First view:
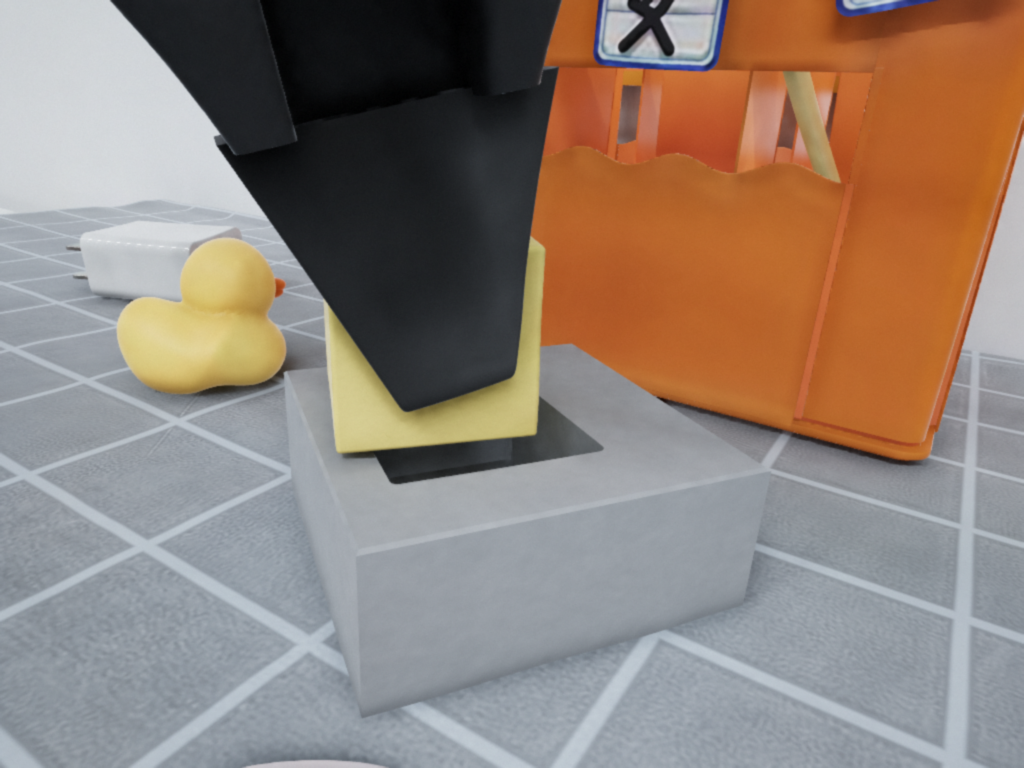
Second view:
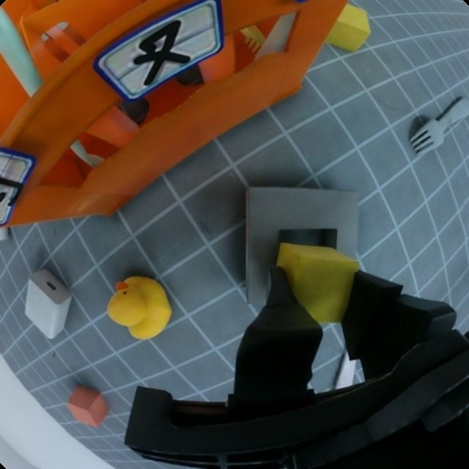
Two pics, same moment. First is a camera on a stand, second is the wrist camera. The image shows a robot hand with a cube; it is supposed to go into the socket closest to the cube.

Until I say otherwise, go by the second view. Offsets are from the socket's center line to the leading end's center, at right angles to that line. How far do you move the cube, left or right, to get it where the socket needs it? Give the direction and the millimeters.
4.5 mm right
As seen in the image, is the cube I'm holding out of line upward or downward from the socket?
downward
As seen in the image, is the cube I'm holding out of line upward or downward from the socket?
downward
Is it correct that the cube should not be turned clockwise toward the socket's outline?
Yes
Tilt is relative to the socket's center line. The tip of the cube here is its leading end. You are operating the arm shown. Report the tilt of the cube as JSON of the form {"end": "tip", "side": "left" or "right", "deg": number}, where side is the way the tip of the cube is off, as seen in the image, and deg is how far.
{"end": "tip", "side": "left", "deg": 2}
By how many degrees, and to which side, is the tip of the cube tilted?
2° to the left
